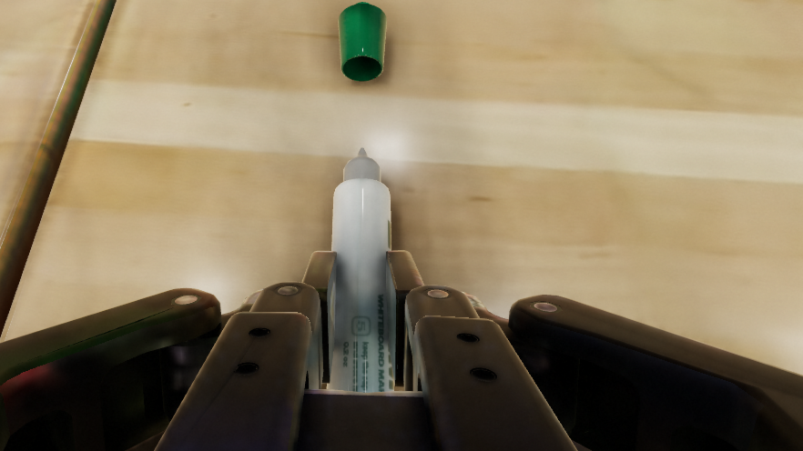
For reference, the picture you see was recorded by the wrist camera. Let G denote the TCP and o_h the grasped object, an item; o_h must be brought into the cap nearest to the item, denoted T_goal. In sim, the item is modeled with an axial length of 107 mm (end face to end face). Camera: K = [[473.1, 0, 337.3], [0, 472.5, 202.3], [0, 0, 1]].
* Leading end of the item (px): [362, 148]
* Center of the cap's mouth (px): [362, 69]
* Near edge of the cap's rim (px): [362, 56]
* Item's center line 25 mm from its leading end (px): [361, 218]
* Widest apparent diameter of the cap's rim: 38 px
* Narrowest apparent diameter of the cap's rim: 24 px
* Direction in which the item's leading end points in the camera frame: [0.03, -0.91, 0.42]
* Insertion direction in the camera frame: [0.03, -0.93, 0.37]
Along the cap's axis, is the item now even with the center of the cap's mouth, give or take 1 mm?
No
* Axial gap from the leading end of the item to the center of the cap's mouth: 3.3 cm
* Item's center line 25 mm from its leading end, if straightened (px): [361, 220]
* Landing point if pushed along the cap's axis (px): [362, 65]
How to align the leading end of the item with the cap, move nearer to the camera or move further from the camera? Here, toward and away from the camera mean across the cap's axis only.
Further
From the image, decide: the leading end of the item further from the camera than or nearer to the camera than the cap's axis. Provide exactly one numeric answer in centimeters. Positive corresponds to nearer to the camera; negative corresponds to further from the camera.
0.2
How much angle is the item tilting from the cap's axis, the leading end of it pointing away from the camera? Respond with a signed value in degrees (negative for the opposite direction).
3
